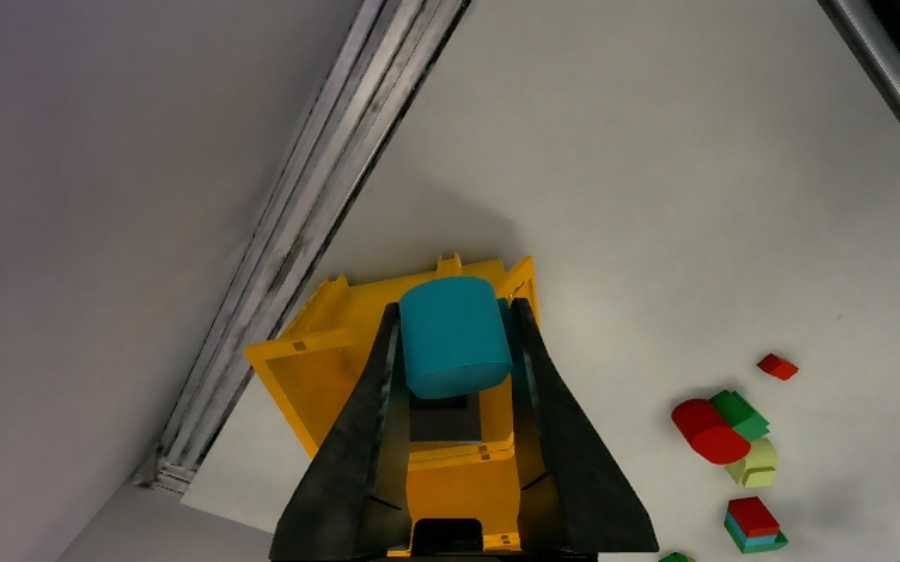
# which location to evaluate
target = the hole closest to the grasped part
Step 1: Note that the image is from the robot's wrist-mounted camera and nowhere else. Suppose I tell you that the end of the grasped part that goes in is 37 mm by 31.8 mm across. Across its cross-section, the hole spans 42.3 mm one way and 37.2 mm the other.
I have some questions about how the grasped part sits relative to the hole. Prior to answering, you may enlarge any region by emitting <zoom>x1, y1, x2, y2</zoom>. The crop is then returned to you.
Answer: <zoom>350, 240, 570, 460</zoom>
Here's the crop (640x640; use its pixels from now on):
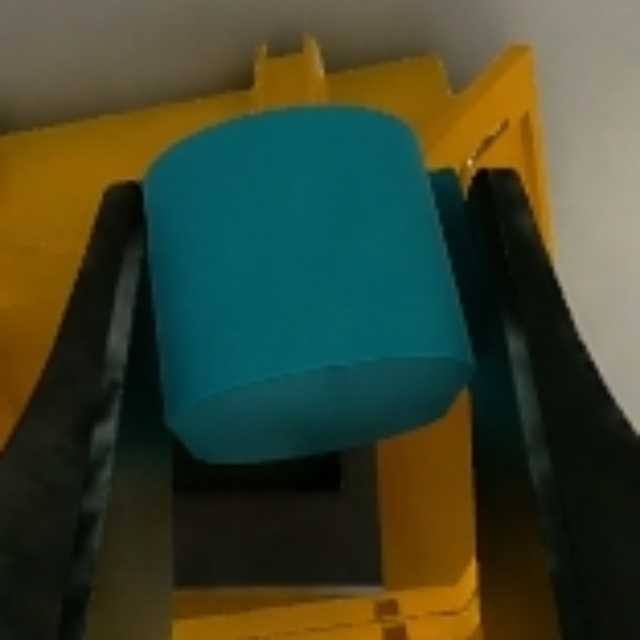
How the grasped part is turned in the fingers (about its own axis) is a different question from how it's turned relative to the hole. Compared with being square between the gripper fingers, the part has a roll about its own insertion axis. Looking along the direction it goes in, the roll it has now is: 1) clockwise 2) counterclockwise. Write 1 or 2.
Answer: 2
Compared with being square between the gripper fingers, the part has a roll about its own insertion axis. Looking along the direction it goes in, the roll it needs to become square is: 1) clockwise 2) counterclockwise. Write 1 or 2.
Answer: 1
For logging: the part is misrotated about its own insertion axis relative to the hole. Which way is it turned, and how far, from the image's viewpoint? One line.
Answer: counterclockwise 9 degrees
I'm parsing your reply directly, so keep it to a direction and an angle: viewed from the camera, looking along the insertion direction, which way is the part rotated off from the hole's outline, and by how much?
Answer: counterclockwise 9°
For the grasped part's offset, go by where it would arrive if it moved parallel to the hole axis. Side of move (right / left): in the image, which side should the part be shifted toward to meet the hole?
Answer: Left
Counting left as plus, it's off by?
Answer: -15.3 mm
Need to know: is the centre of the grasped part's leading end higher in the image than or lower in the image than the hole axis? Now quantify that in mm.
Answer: 9.0 mm lower
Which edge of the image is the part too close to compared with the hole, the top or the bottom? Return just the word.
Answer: bottom
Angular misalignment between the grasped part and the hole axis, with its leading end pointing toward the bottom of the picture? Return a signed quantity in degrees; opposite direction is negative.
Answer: -5
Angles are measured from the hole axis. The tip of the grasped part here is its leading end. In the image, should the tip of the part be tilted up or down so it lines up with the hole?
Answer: down
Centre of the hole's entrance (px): (248, 408)
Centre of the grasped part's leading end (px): (306, 358)
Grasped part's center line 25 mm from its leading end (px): (303, 320)
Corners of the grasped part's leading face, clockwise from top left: (249, 277), (332, 263), (367, 445), (277, 461)
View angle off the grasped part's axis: 13 degrees
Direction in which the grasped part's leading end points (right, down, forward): [0.03, 0.45, 0.89]
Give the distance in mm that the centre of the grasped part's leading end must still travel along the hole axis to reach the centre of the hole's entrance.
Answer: Hard to tell from this far: probably 62 to 87 mm. A closer look would settle it.
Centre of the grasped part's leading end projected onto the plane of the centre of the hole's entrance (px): (314, 447)
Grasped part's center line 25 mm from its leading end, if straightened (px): (301, 306)
